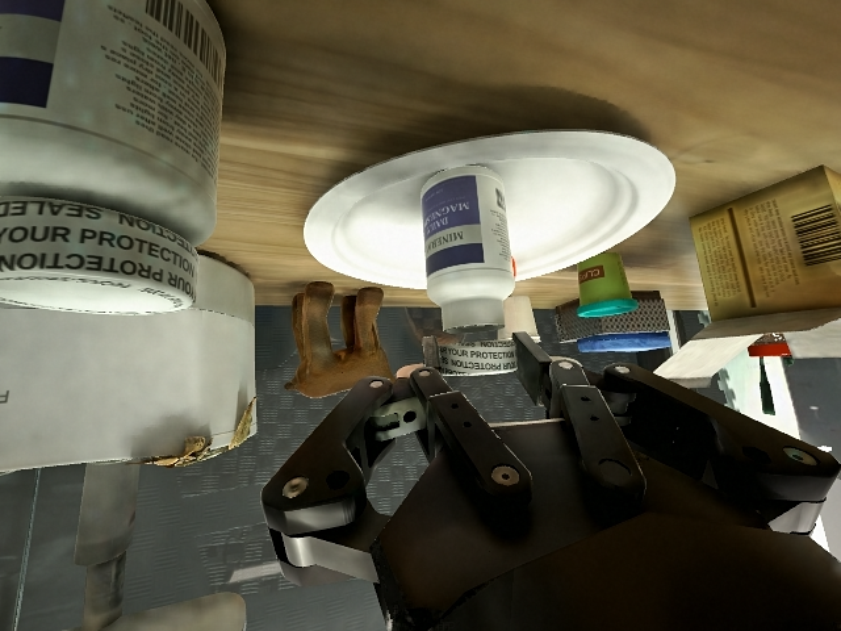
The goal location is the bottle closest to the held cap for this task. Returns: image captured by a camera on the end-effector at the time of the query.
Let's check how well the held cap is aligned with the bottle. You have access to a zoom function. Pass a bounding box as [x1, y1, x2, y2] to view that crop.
[410, 300, 550, 440]
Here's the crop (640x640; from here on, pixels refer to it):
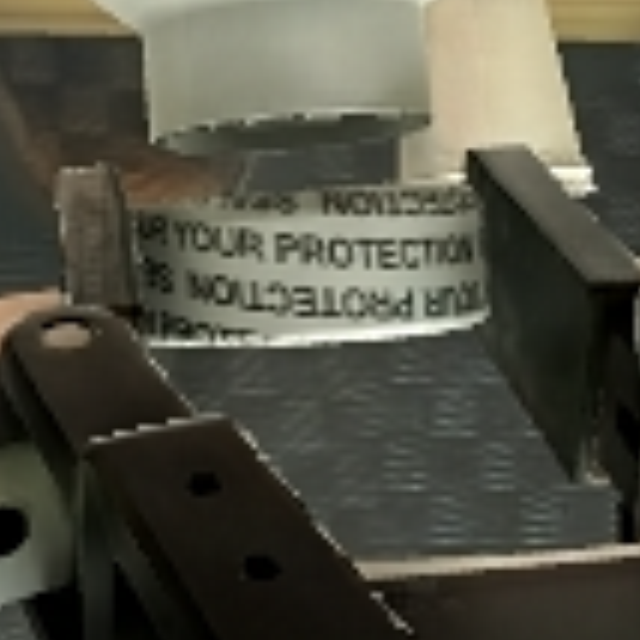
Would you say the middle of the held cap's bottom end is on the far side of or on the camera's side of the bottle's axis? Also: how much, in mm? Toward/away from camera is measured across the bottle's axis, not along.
Can't tell exactly from this view: probably between 10.0 mm to the camera's side and 13.0 mm to the far side. I'd look again from closer, or from another side.
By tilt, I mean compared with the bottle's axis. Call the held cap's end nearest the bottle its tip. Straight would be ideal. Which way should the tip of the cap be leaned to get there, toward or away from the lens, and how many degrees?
Away from the lens, 4°
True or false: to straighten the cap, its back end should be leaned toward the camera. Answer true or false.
true
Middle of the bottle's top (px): (290, 135)
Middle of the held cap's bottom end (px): (296, 193)
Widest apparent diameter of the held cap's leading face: 349 px
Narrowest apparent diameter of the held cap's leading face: 5 px
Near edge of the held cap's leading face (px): (295, 190)
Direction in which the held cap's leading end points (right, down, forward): [-0.08, -0.99, 0.11]
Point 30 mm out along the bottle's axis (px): (314, 404)
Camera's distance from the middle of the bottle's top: 17.0 cm
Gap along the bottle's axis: 6.6 mm
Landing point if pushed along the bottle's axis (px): (290, 135)
